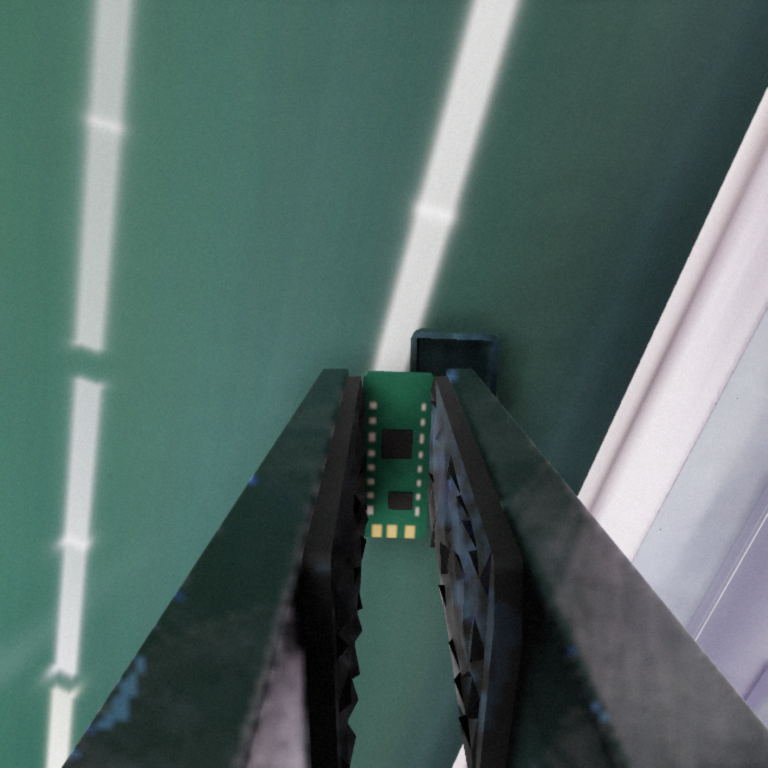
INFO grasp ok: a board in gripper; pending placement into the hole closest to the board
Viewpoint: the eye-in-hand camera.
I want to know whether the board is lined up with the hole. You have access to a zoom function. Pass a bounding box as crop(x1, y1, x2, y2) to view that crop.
crop(240, 280, 550, 590)
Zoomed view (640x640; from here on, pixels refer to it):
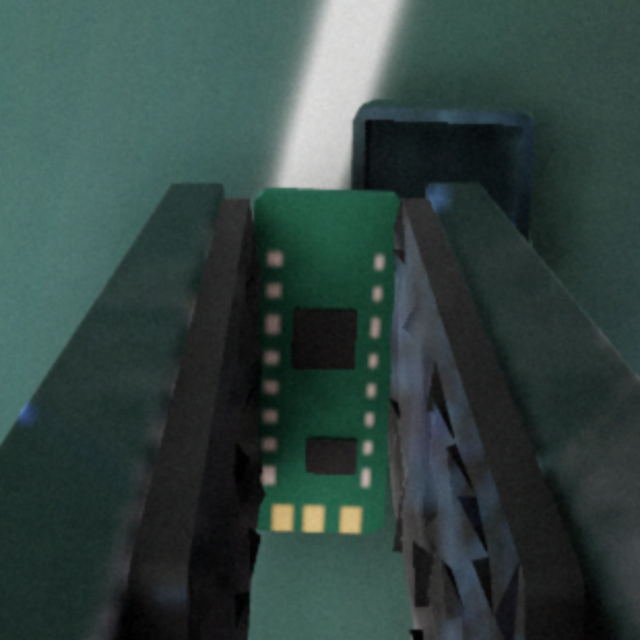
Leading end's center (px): [321, 365]
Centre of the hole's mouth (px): [436, 296]
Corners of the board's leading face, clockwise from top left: [255, 186], [404, 191], [381, 525], [247, 521]
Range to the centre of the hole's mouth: 8.9 cm
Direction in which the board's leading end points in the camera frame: [0.00, -0.30, 0.95]
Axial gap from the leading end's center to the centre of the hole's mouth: 13 mm
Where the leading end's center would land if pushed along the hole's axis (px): [350, 308]
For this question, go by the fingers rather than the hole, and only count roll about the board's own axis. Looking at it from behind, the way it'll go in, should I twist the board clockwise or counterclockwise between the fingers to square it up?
counterclockwise
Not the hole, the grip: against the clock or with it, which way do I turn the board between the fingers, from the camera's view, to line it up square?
against
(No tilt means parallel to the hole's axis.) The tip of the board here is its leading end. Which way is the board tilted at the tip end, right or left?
Left
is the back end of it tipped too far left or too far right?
right
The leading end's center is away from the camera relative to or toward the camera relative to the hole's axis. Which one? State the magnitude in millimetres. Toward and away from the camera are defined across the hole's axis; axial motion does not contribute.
Away, 4 mm
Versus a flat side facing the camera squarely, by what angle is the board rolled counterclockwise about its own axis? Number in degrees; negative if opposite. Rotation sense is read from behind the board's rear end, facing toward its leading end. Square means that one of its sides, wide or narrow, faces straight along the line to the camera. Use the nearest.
-5
